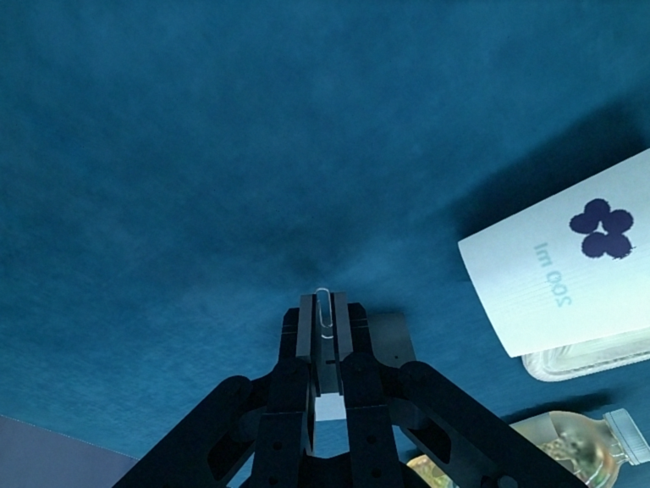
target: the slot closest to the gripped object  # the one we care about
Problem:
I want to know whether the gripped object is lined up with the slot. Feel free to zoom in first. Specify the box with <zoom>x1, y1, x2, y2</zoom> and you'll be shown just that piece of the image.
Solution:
<zoom>260, 250, 390, 380</zoom>
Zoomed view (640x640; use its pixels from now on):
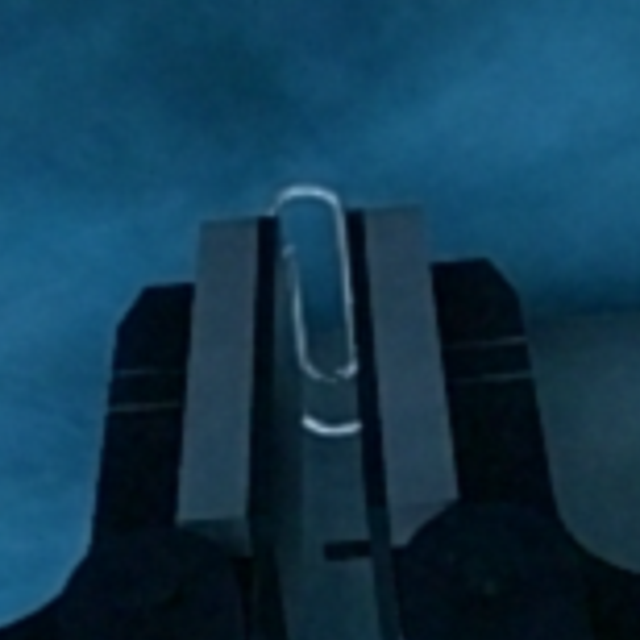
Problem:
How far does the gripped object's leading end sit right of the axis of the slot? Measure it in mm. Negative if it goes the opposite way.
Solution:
-3
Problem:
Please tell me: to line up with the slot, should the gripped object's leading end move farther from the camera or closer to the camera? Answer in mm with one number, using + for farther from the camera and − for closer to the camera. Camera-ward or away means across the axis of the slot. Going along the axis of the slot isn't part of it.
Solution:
1
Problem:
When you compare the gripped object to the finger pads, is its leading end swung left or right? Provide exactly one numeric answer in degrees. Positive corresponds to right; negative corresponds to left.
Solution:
0
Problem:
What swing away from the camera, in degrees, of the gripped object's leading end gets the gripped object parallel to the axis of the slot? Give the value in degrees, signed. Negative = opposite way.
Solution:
13
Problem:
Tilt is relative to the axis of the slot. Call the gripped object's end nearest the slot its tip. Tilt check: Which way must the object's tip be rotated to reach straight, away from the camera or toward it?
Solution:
The tip must be rotated 13° away from the camera.
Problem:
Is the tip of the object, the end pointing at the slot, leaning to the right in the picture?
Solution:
Yes
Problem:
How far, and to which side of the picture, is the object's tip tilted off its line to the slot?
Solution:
8° to the right
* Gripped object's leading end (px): [339, 432]
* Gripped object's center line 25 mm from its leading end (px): [312, 217]
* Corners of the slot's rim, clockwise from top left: [321, 542], [409, 536], [412, 554], [323, 561]
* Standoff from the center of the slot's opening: 21 mm
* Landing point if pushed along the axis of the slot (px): [332, 551]
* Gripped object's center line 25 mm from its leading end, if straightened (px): [348, 265]
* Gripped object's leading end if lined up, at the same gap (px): [376, 429]
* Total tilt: 15°
